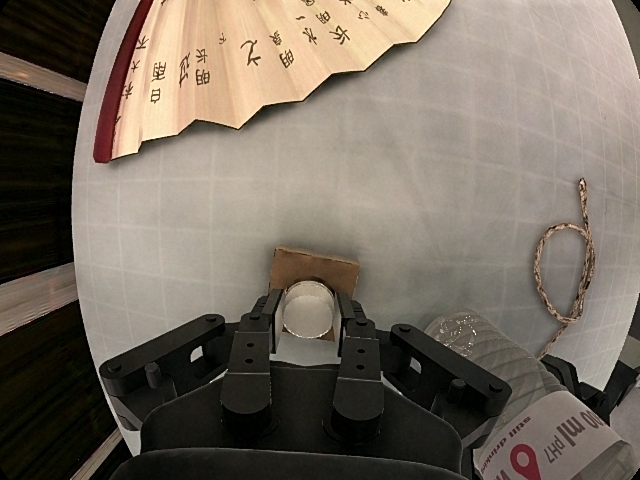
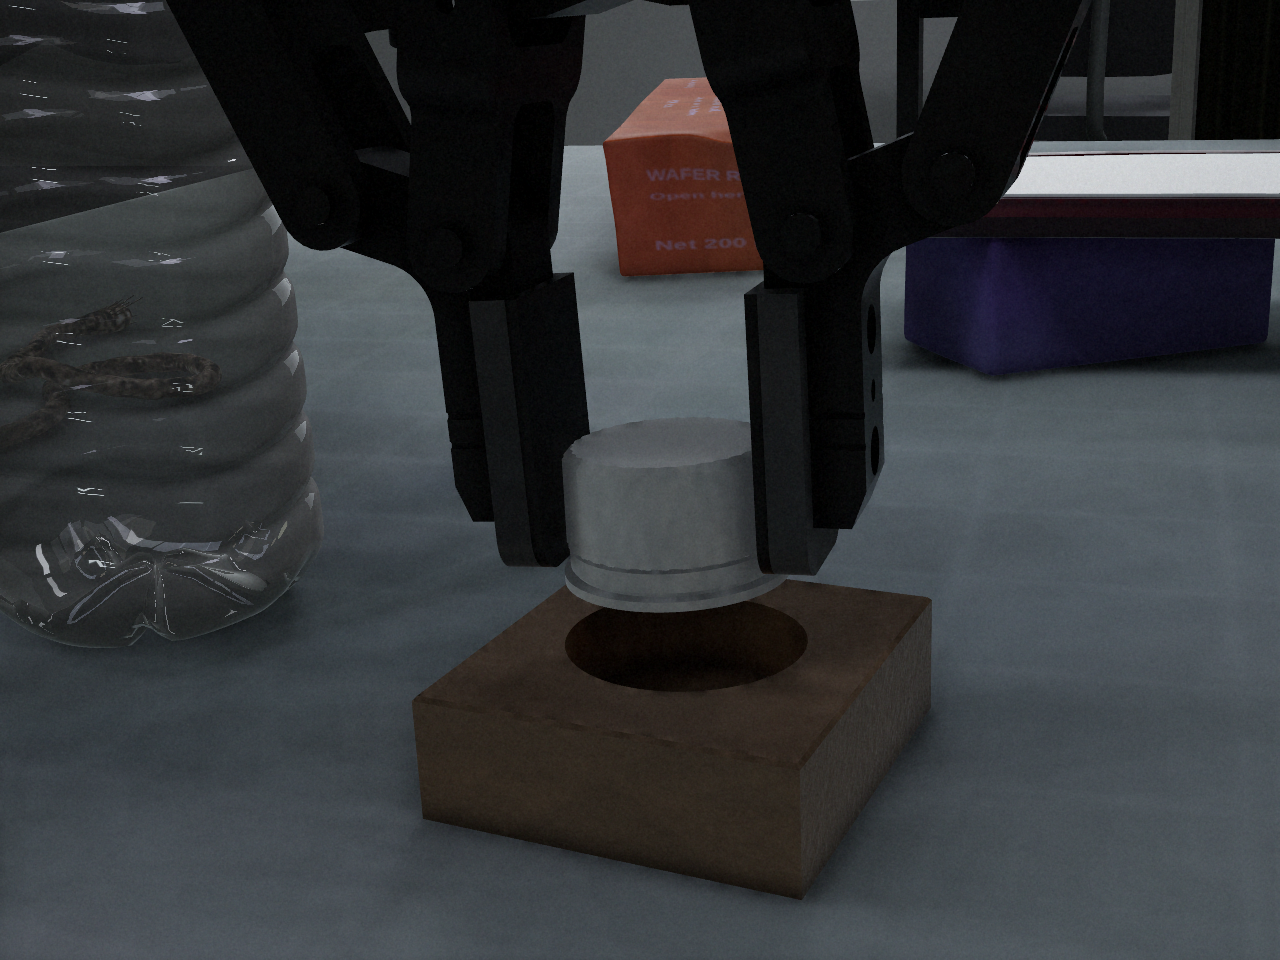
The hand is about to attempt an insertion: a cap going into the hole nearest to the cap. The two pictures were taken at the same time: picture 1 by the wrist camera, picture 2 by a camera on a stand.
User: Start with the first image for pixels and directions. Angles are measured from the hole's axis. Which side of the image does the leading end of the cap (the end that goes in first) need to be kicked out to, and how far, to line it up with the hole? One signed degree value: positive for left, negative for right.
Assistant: -2°

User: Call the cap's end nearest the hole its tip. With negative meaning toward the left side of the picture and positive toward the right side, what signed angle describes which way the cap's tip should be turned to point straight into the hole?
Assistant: +2°

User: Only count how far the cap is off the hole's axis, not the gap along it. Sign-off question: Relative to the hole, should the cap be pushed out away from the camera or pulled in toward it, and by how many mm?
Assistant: Out away from the camera, 1.6 mm

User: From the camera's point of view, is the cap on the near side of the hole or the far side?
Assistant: The near side.

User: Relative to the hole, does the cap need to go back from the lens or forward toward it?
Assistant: Back from the lens, 1.6 mm.
